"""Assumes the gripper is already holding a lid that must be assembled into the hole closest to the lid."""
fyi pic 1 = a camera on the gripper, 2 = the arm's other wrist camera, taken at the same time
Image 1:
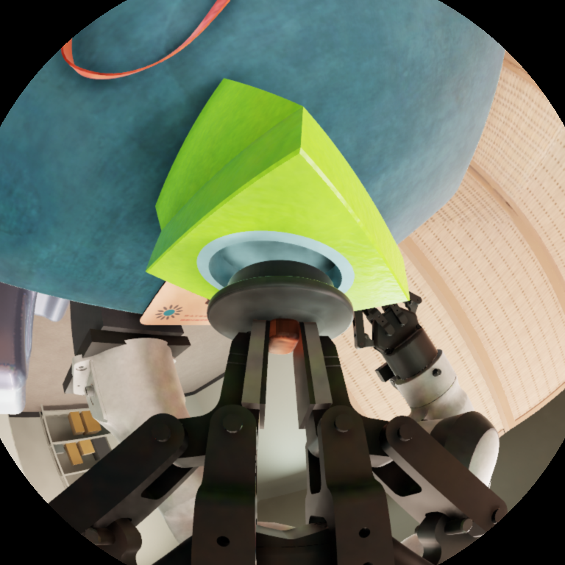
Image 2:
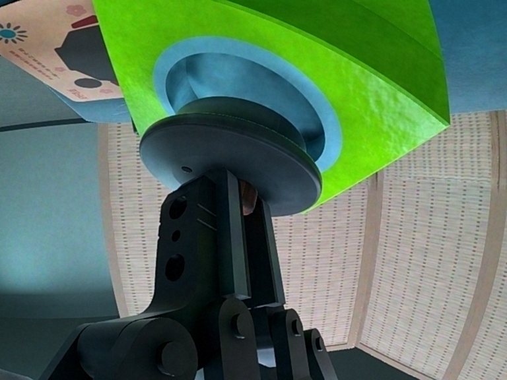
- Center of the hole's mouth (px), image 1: [274, 280]
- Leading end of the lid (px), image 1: [280, 294]
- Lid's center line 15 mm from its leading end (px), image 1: [280, 324]
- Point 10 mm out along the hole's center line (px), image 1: [272, 300]
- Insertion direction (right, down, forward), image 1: [0.09, -0.90, 0.42]
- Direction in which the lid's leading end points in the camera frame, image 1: [0.01, -0.82, 0.58]
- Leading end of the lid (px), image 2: [237, 144]
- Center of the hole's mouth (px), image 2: [239, 122]
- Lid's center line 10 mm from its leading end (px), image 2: [230, 167]
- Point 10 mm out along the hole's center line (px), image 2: [227, 144]
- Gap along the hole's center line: 0.007 m
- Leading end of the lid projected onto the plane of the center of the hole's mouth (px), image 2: [245, 129]
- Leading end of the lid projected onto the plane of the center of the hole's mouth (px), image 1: [282, 280]
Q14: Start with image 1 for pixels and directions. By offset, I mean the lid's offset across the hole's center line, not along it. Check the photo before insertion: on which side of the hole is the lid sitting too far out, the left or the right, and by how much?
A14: The right, 4 mm
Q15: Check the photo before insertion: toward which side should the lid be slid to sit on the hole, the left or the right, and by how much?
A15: The left, 4 mm
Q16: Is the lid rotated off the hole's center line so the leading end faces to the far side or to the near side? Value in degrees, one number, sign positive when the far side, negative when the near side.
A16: 10
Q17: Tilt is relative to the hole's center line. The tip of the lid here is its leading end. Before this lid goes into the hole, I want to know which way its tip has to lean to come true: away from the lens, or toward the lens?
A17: Toward the lens
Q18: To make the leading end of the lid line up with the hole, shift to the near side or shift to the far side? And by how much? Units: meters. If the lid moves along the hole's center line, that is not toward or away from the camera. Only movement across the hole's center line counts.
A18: 0.000 m
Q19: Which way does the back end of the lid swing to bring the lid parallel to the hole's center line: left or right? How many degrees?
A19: 4° left
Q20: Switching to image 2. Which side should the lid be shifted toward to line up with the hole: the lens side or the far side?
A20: the lens side
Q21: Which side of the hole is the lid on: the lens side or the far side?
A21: the far side
